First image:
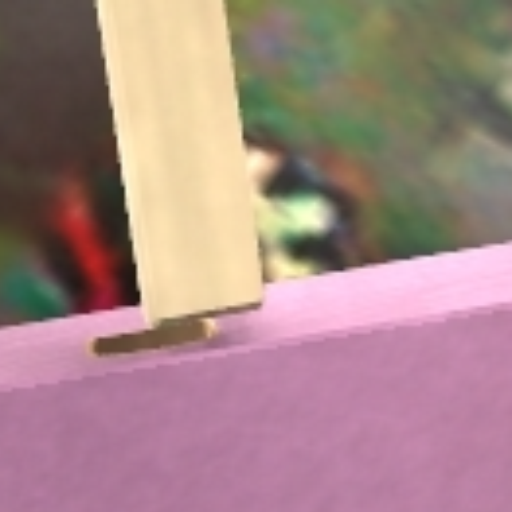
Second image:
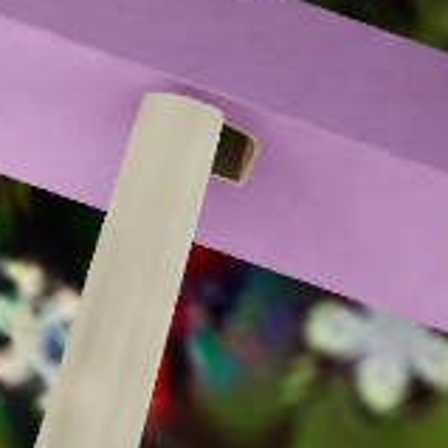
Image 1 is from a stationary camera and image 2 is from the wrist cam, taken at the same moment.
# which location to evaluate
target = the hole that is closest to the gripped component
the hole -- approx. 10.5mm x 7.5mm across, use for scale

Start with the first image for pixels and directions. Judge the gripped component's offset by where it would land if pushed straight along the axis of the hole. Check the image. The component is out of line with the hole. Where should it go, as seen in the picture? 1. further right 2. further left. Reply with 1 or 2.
2
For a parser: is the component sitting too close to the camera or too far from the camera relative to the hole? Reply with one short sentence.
It is too close to the camera.
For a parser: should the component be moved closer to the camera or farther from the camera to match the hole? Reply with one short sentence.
It should be moved farther from the camera.
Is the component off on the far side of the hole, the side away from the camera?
No
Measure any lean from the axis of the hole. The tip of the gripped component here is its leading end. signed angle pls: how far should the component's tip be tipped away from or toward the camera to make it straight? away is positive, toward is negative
+12°
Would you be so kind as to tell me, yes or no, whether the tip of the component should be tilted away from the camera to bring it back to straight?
Yes
